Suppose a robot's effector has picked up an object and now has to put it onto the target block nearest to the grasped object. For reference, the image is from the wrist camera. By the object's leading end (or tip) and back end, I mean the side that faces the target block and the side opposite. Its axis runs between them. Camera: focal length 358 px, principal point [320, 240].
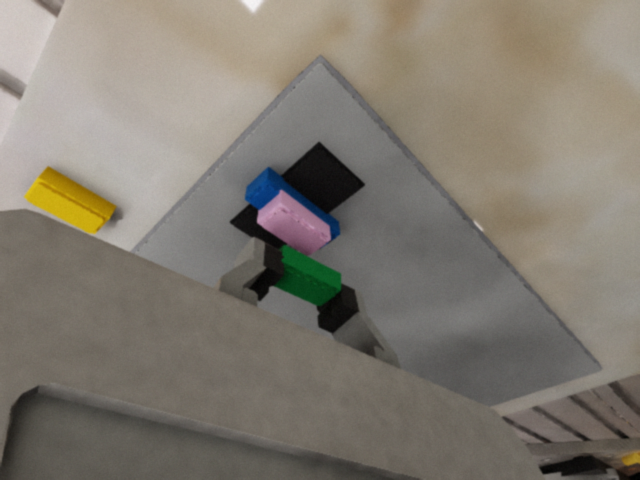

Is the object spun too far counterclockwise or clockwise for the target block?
Counterclockwise
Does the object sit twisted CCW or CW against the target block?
It sits twisted 10° CCW.
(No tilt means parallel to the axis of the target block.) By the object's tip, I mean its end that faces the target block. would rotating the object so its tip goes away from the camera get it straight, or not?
yes
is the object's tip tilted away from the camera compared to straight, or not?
no
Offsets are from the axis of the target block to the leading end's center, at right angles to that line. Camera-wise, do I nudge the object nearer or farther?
nearer
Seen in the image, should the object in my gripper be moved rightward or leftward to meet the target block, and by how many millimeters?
Leftward, 3.9 mm
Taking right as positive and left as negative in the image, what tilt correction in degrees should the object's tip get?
-5°
